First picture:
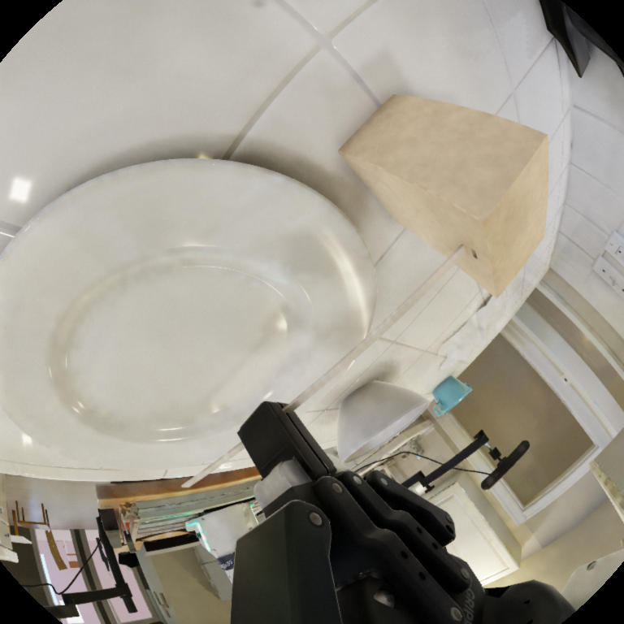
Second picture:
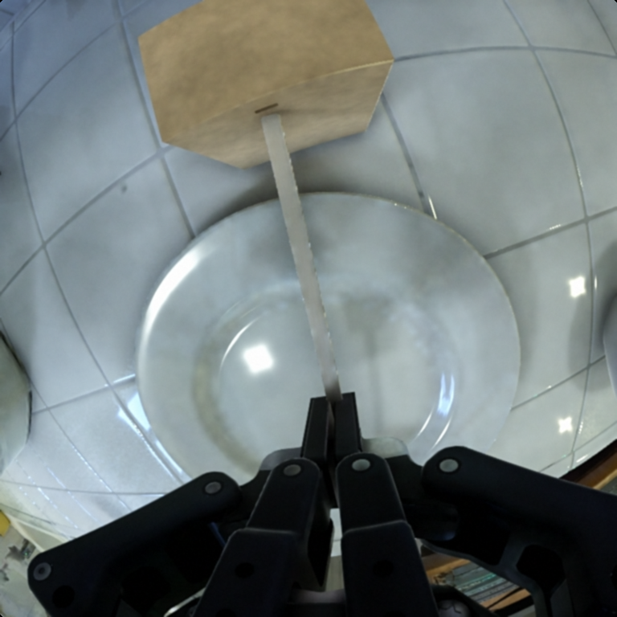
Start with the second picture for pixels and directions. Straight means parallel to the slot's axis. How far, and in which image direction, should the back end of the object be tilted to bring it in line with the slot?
5.5° to the right

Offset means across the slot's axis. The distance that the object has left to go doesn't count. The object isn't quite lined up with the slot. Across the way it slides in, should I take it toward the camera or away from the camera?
toward

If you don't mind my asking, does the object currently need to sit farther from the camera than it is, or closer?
closer

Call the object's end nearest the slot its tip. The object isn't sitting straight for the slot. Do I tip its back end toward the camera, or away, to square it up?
Toward

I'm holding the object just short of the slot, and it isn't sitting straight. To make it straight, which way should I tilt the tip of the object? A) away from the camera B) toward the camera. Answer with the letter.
A
